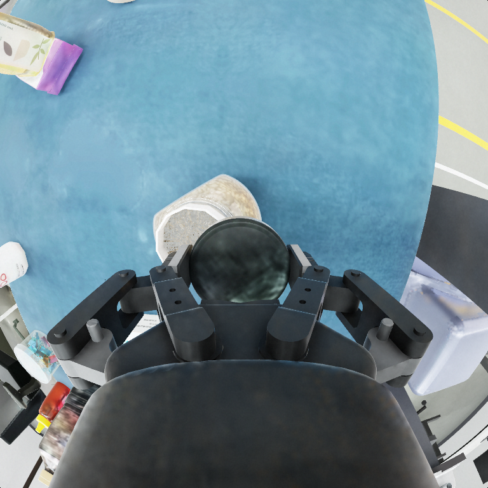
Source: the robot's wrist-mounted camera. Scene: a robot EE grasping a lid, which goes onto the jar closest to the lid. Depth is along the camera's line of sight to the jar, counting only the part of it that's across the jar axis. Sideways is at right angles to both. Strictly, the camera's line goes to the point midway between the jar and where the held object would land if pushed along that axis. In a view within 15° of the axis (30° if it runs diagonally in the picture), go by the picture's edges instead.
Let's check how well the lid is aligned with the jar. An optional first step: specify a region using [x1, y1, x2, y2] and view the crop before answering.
[100, 110, 380, 390]
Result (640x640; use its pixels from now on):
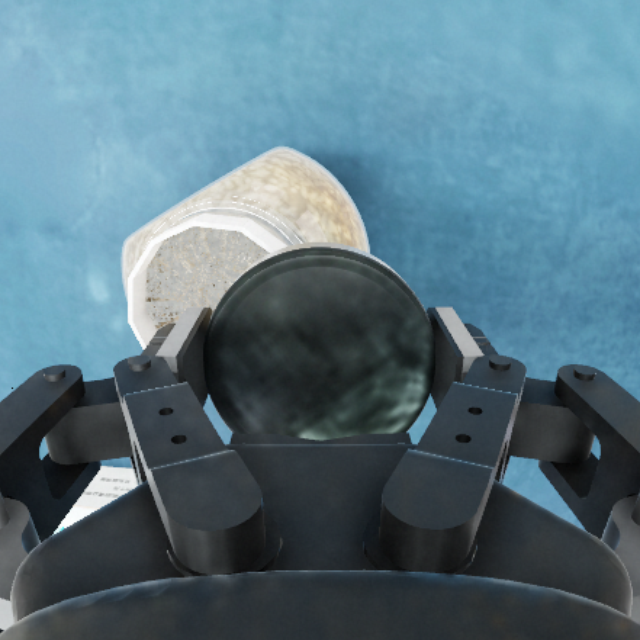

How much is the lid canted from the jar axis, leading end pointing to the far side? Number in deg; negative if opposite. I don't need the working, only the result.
9

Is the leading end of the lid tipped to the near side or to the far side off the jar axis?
Far side

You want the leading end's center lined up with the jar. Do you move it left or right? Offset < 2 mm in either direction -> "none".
Left

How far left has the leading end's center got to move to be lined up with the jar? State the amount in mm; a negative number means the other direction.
33.7

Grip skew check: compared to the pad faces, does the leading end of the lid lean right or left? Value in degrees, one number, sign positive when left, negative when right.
0

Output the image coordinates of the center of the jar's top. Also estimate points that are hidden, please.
[211, 313]

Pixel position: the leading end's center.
[319, 350]

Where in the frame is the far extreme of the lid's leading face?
[280, 440]

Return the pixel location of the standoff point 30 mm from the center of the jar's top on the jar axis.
[183, 355]

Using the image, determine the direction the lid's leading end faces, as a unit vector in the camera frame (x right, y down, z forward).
[-0.02, -0.22, 0.98]

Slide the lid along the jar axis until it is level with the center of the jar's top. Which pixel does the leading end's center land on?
[320, 341]

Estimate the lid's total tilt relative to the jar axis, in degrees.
9°
